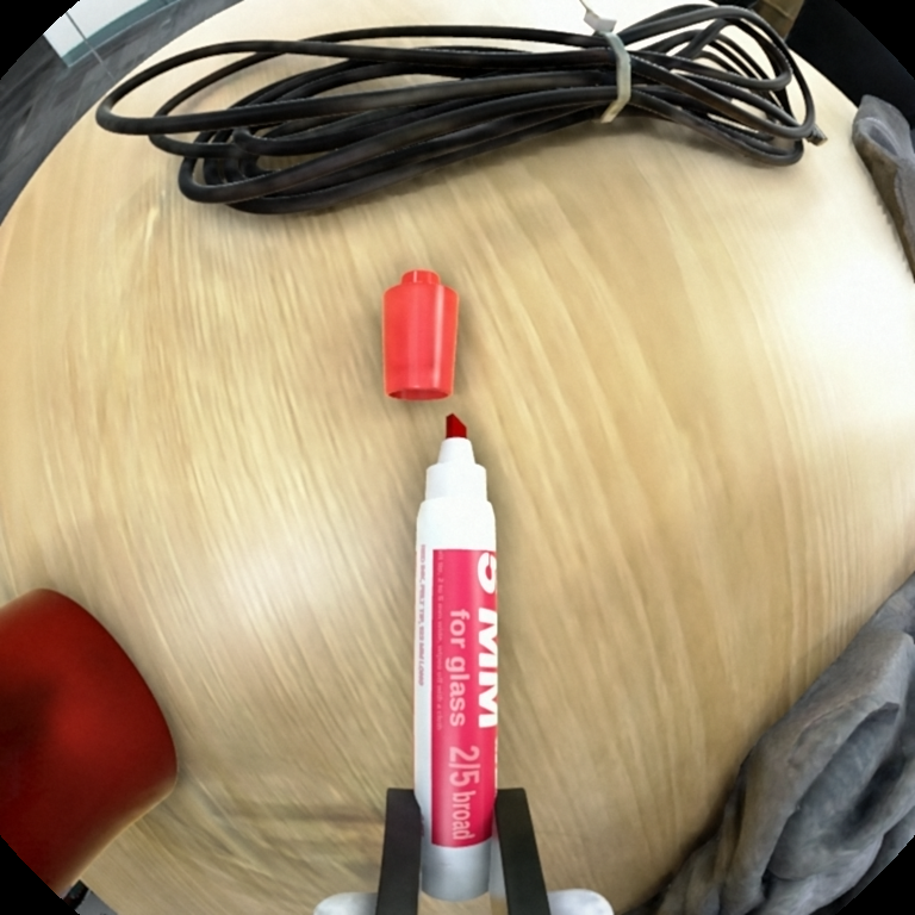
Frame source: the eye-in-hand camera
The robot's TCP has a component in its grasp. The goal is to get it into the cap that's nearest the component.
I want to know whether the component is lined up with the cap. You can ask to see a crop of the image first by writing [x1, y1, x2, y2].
[350, 370, 550, 570]
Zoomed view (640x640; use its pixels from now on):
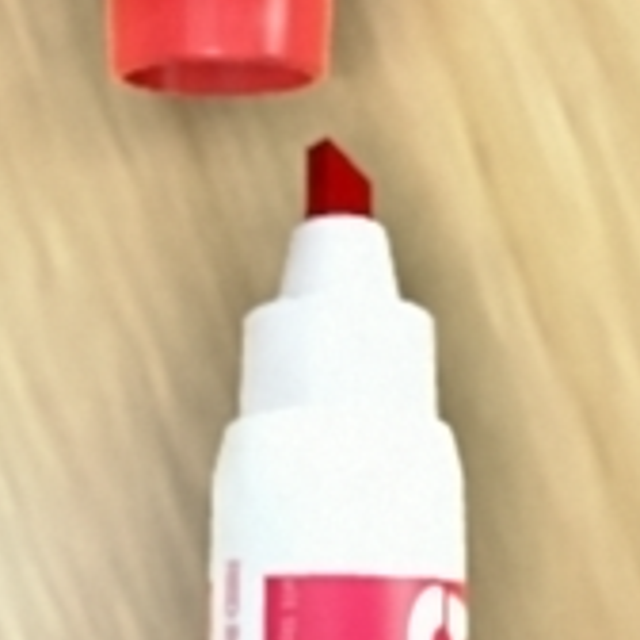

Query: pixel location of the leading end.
(330, 145)

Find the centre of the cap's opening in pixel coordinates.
(217, 78)

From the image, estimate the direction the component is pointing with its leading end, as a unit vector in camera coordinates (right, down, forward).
[0.00, -0.95, 0.32]

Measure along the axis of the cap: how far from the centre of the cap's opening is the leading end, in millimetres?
4.3 mm

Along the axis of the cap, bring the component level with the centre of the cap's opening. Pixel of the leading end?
(330, 87)

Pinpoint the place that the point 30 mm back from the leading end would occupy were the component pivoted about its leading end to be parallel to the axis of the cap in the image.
(330, 567)

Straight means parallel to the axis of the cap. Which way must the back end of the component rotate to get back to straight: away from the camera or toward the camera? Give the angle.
Away from the camera, 16°

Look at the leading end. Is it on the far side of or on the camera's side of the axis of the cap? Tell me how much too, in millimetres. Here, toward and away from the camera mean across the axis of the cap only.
Far side, 3.3 mm

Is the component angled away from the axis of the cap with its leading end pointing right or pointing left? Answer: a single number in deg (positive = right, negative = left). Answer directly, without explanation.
1
